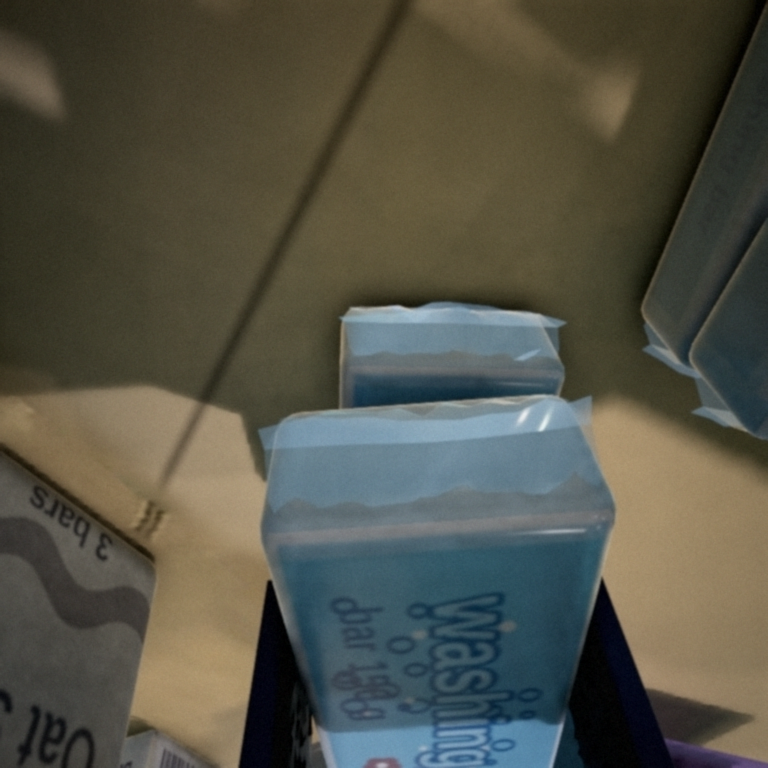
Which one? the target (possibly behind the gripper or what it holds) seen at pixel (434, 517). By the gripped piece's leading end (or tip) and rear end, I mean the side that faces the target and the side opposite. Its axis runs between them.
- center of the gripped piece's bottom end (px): (427, 566)
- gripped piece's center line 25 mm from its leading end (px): (440, 679)
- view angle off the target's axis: 49.7°
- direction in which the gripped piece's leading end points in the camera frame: [-0.04, -0.59, 0.81]
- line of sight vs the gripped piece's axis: 54.0°
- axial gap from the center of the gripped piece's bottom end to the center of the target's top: 23 mm
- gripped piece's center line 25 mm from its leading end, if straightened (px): (440, 680)
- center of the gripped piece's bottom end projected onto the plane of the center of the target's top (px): (418, 490)
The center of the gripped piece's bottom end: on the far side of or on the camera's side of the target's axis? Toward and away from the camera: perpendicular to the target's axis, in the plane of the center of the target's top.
camera's side
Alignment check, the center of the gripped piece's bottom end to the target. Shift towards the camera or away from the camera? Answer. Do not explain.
away
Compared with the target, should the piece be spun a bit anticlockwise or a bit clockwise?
clockwise
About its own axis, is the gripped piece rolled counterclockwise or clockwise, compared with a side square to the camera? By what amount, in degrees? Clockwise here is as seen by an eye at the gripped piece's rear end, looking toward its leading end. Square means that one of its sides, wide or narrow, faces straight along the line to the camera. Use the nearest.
clockwise, 2.8°
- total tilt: 0.3°
